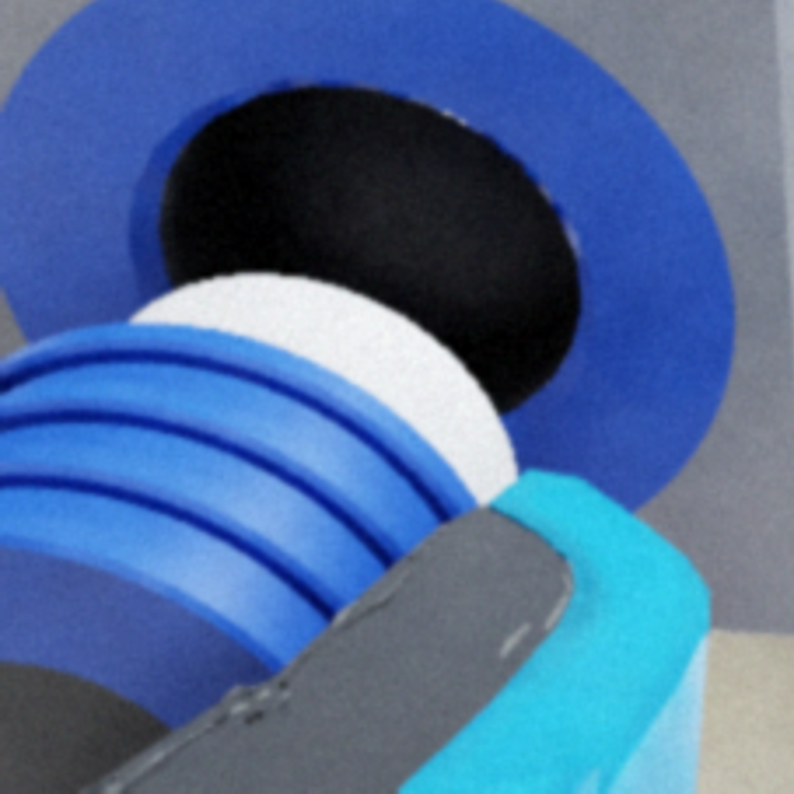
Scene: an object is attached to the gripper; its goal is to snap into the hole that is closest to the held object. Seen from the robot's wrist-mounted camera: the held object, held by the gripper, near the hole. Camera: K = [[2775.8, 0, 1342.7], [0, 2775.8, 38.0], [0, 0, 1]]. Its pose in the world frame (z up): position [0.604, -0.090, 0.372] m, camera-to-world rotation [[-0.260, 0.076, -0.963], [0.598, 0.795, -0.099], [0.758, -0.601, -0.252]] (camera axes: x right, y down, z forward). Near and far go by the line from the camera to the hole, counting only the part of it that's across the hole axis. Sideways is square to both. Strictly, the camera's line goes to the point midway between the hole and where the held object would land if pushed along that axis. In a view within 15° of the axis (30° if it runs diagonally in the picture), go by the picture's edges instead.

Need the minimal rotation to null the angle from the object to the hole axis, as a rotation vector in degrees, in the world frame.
[0, 1, 4]
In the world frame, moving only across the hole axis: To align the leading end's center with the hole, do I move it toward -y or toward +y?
-y
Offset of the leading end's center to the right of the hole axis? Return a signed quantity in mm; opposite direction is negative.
3.3
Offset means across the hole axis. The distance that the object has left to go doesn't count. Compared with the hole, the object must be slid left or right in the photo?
Left
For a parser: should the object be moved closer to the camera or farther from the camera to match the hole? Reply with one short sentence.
It should be moved closer to the camera.
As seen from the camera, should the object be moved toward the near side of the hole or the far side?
near
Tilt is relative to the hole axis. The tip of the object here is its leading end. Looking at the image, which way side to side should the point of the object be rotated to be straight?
Left
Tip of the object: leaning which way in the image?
Right
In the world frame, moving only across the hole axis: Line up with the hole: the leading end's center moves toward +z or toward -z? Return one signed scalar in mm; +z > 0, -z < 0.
3.0
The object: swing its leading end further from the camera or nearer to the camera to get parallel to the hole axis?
Nearer
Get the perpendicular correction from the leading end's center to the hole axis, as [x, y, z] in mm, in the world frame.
[2.3, -3.7, 3.0]
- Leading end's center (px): (310, 454)
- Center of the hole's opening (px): (362, 278)
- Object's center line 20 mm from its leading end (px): (187, 624)
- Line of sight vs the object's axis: 42°
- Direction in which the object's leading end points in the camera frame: [0.08, -0.44, 0.90]
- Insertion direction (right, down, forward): [0.04, -0.49, 0.87]
